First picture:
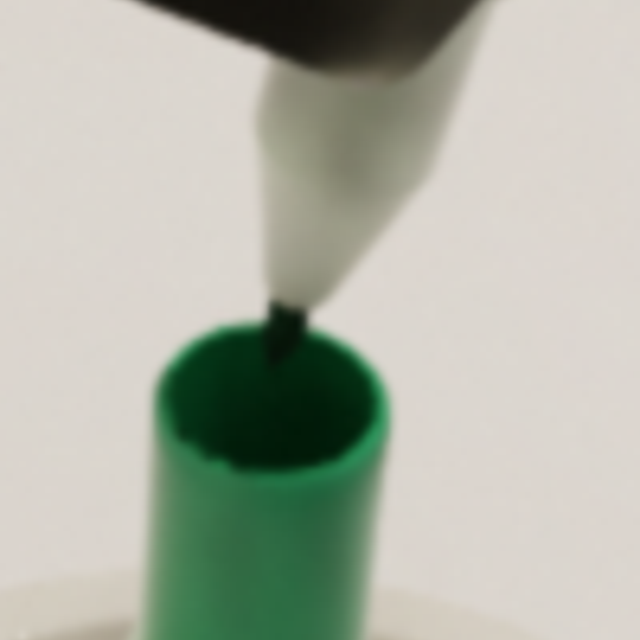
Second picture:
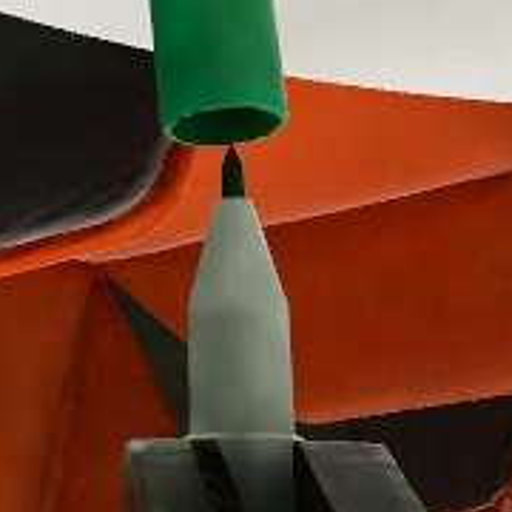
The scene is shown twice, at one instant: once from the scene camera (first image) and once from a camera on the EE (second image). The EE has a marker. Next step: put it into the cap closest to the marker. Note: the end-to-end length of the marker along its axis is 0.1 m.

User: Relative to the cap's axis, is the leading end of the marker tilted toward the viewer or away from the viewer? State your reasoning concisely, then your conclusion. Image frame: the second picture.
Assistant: If it were straight, the marker would be seen about 71° from end-on
It's seen about 80° from end-on
Its rear end leans 80 - 71 = 9° away from the viewer, so its leading end points toward the viewer
=> Toward
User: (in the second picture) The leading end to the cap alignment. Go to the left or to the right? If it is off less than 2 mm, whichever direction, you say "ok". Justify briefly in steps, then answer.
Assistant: Leading end at (231, 141), cap at (225, 126)
Gap along the axis ≈ 1.4 mm
Pushed straight in, it lands at (229, 126)
Its miss has a component of 3.9 px to the right
Scale that way ≈ 11.84 px/mm
Offset = 3.9 / 11.84 = 0.3 mm
=> ok
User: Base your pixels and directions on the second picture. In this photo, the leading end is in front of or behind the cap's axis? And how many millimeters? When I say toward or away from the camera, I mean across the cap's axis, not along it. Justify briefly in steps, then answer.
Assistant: The second picture: leading end at (231, 141), cap at (225, 126)
The first picture: leading end at (270, 370), cap at (272, 398)
Let g be the gap along the axis, d the offset away from the second picture's camera, and s the offset to the right in the second picture
s ≈ 0.3 mm
In the second picture it looks 1.3 mm out along the axis: 0.94 g + 0.33 d = 1.3
In the first picture it looks -0.2 mm across the axis (right is positive): 0.84 d - 0.54 s = -0.2
Solving: g = 1.4 mm, d = 0.0 mm
=> 0.0 mm
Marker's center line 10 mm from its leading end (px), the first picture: (324, 203)
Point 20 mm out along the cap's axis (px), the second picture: (251, 356)
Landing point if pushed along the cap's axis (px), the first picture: (268, 394)
